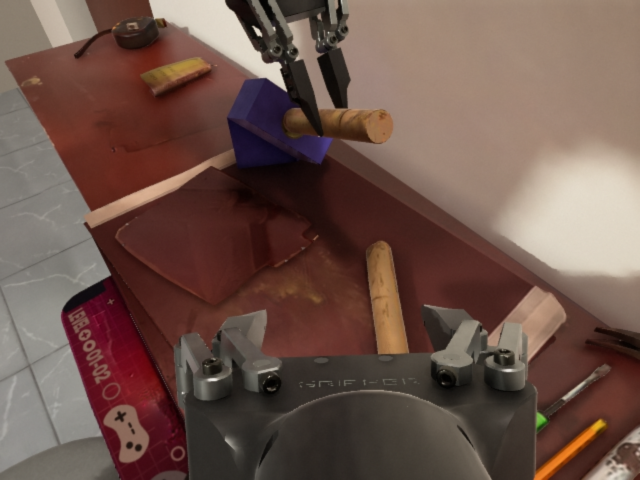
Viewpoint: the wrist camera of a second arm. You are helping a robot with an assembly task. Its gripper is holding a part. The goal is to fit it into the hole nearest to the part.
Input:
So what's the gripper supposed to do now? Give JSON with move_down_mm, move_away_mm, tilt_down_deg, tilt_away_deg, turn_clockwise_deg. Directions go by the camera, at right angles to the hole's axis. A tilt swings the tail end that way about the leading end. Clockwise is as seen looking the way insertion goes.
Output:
{"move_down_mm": 3.4, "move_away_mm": 8.4, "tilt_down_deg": 1, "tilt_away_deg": 0, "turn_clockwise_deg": 0}
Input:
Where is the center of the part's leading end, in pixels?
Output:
(294, 120)
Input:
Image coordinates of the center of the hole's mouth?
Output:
(294, 124)
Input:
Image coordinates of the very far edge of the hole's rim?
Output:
(305, 125)
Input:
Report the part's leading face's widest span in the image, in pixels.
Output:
25 px
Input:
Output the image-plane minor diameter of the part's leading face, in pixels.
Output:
22 px
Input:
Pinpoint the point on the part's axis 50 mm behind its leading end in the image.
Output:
(318, 122)
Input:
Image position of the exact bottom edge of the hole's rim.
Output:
(293, 137)
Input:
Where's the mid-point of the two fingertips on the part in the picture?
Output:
(334, 132)
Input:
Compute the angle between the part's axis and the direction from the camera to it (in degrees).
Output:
25°
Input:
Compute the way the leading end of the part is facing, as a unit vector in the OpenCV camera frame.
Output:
[-0.47, -0.26, 0.84]
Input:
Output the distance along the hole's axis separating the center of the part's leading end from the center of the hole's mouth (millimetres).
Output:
16 mm
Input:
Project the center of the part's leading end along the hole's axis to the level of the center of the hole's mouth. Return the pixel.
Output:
(287, 120)
